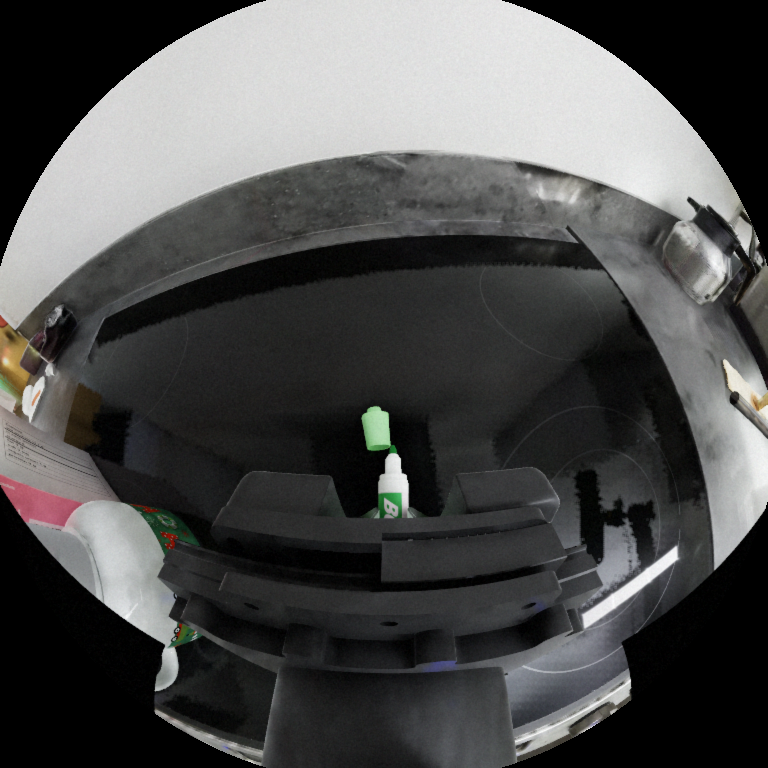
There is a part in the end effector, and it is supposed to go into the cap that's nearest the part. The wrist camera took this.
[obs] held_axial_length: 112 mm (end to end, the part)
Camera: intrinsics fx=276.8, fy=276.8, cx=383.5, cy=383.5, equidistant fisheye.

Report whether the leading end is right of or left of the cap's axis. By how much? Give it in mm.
right, 9 mm

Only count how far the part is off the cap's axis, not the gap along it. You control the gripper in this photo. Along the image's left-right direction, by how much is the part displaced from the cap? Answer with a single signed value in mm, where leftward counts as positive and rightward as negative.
-9 mm

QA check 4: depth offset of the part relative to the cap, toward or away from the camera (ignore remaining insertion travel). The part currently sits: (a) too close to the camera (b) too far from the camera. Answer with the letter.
a

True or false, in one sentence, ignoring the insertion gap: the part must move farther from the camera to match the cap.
True, it must move farther from the camera.

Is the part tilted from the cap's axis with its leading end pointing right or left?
right

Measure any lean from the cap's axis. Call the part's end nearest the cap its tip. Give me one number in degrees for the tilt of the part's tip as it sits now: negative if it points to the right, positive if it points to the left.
-7°
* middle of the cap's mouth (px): (378, 447)
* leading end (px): (392, 445)
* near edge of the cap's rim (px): (378, 444)
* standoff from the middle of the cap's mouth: 3 mm
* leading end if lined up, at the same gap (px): (379, 452)
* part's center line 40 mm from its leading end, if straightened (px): (402, 509)
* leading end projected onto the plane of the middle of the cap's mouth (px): (392, 440)
